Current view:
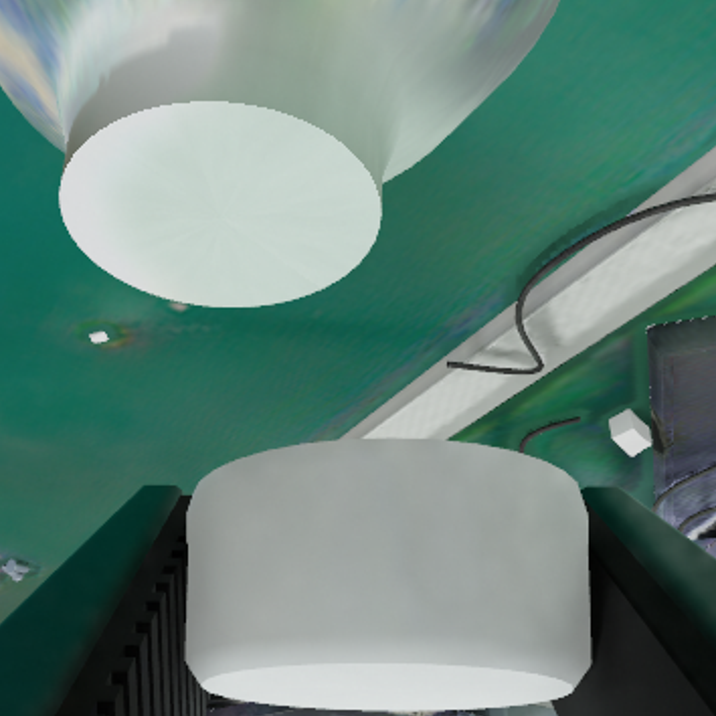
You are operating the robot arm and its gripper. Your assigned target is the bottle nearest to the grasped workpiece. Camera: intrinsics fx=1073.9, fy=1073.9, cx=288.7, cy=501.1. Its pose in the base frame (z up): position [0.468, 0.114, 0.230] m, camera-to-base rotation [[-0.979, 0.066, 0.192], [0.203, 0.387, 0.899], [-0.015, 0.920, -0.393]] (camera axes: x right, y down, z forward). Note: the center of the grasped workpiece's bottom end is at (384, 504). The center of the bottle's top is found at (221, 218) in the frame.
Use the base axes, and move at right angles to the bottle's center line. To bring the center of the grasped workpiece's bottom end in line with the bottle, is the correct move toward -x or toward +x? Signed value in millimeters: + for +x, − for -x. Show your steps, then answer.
Move to the right ≈ -15.4 mm, along [-0.98, 0.20, 0.00]
Move further from the camera ≈ -8.5 mm, along [0.20, 0.98, 0.00]
x: -15.4 × -0.98 + -8.5 × 0.2 = 13.4 mm
Final answer: 13.4

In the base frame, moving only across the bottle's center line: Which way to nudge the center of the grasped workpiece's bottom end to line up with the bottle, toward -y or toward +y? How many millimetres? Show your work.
Move to the right ≈ -15.4 mm, along [-0.98, 0.20, 0.00]
Move further from the camera ≈ -8.5 mm, along [0.20, 0.98, 0.00]
y: -15.4 × 0.2 + -8.5 × 0.98 = -11.4 mm
Final answer: 11.4 mm -y

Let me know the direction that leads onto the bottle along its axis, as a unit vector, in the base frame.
[0.00, 0.00, -1.00]

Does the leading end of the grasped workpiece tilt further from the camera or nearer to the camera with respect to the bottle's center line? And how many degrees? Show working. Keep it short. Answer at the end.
If it were straight, the grasped workpiece would be seen about 67° from end-on
It's seen about 73° from end-on
Its rear end leans 73 - 67 = 6° further from the camera, so its leading end points nearer to the camera
Final answer: 6 degrees nearer

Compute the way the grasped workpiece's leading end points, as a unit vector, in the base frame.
[-0.03, -0.10, -0.99]

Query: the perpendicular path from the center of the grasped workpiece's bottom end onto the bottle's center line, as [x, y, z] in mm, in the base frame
[13.4, -11.4, 0.0]

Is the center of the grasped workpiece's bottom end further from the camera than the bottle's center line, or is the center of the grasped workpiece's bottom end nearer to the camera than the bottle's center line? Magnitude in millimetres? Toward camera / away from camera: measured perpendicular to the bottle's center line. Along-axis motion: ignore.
8.5 mm further
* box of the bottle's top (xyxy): [58, 101, 380, 307]
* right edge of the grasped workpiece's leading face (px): (579, 508)
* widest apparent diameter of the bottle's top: 321 px
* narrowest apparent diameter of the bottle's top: 203 px
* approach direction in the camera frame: [0.01, -0.92, 0.39]
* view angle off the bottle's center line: 52 degrees
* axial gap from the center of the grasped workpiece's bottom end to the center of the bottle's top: 25.5 mm
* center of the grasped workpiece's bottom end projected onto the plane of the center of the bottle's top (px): (378, 272)
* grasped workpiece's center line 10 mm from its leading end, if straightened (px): (386, 608)
